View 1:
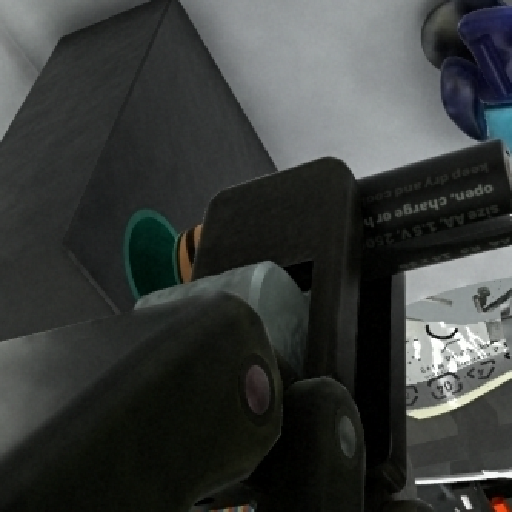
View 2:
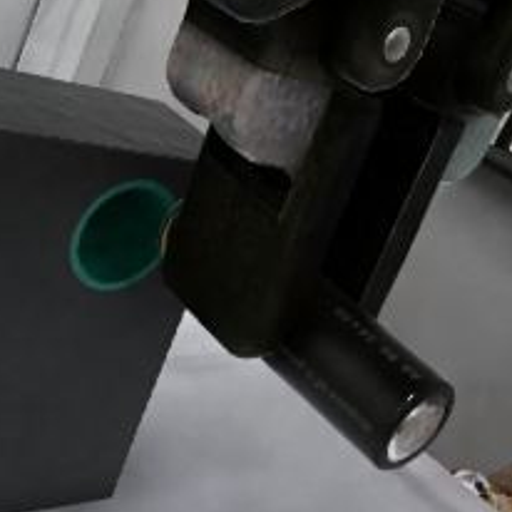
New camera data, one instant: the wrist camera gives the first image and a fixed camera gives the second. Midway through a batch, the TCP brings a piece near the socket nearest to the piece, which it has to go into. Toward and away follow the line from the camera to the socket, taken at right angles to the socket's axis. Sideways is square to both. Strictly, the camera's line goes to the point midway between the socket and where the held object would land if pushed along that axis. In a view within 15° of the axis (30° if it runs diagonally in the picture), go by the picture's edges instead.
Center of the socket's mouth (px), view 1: [159, 268]
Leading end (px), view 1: [187, 277]
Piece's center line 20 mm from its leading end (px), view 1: [306, 245]
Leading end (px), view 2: [190, 222]
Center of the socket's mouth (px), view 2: [125, 236]
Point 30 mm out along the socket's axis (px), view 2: [234, 344]
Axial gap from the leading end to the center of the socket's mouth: 9.2 mm
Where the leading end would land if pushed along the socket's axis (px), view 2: [158, 194]
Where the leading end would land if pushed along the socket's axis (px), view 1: [137, 290]

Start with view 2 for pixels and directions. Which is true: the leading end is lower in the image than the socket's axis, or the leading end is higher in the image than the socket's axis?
Higher

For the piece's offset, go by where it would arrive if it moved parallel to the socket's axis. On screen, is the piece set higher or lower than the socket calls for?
higher

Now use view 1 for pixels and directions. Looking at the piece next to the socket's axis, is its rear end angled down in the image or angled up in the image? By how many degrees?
0.4° up

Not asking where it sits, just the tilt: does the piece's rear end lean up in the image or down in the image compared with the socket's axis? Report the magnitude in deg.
0.4° up
